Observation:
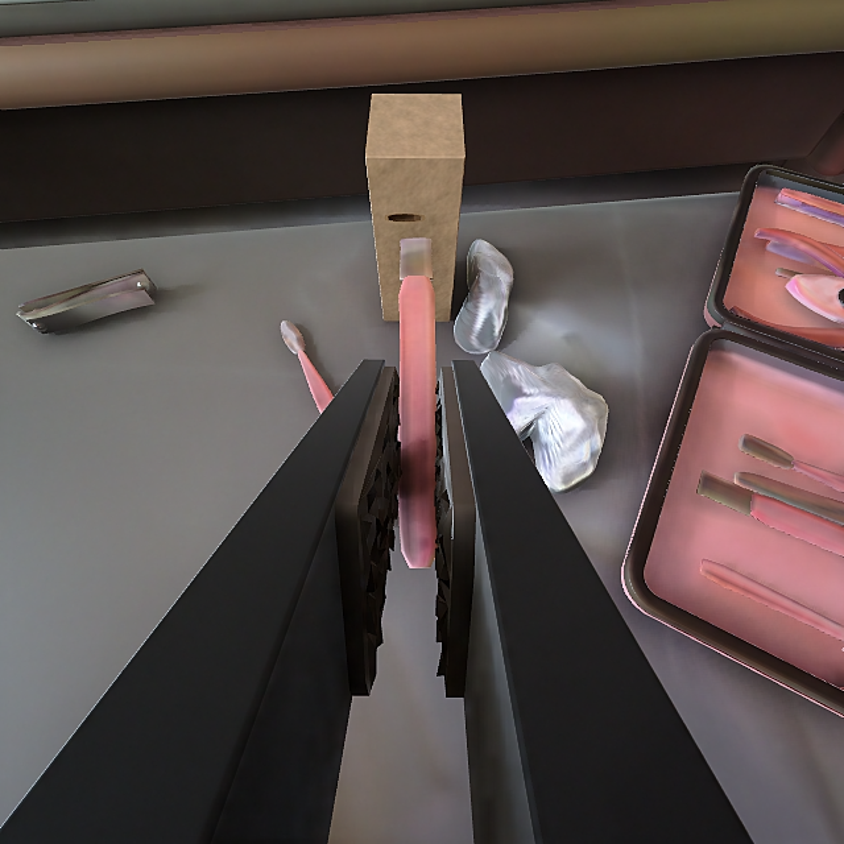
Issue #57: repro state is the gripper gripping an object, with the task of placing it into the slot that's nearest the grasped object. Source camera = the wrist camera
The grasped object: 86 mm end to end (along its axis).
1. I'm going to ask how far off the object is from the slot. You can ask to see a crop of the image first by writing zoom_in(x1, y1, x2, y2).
zoom_in(290, 140, 480, 330)
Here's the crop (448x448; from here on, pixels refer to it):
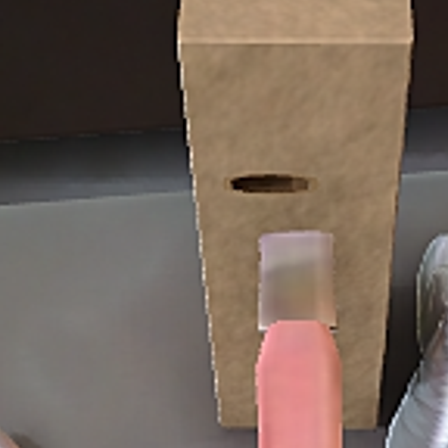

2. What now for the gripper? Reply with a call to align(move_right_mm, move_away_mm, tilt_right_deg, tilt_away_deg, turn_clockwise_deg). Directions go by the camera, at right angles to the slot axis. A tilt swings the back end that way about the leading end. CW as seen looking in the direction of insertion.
align(-3.3, 1.9, -1, 0, 0)

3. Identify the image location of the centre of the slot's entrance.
(270, 184)

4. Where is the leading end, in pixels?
(296, 237)

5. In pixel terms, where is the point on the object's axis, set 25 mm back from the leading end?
(298, 401)

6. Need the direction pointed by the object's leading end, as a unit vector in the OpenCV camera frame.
[-0.02, -0.89, 0.46]

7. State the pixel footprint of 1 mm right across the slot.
8.1

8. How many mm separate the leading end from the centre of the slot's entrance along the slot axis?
11 mm

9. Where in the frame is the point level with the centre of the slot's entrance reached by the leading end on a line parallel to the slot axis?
(297, 172)

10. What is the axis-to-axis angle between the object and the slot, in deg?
1.2 degrees

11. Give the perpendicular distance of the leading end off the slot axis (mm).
4 mm
